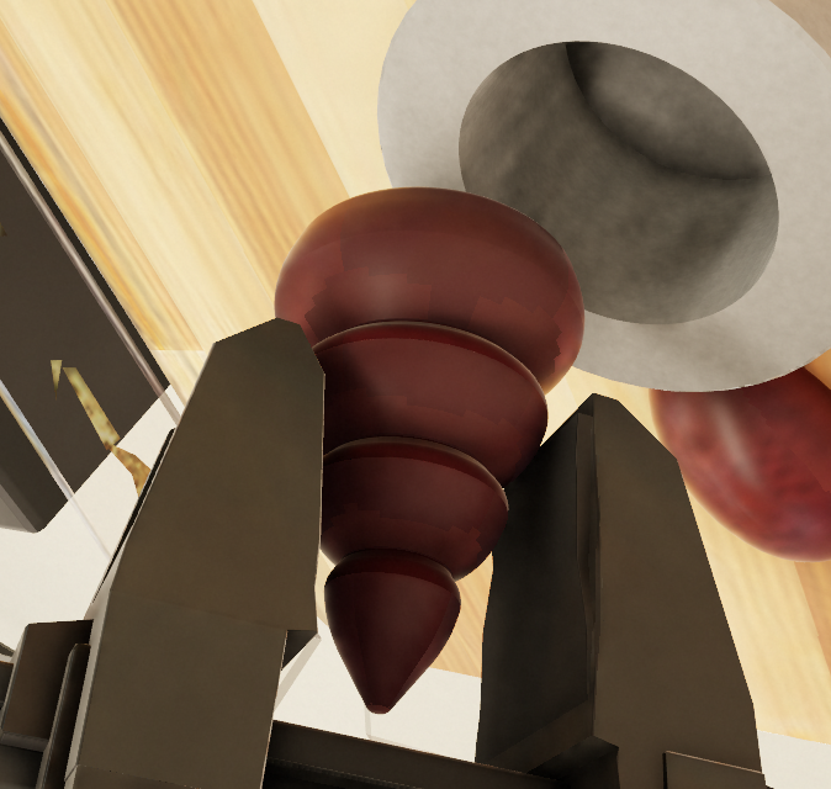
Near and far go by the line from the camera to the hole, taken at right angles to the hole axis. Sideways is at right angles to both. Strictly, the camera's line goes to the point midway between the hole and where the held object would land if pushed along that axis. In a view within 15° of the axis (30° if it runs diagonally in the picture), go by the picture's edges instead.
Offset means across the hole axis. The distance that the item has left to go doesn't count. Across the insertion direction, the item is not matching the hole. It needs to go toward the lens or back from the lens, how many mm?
Toward the lens, 9.0 mm.

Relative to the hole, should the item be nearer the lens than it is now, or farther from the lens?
Nearer

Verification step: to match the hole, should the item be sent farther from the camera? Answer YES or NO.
NO

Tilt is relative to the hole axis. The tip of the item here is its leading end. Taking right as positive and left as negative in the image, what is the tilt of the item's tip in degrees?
-23.8°

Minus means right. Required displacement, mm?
-11.6 mm

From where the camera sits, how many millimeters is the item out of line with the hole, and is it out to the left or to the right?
11.6 mm, to the left
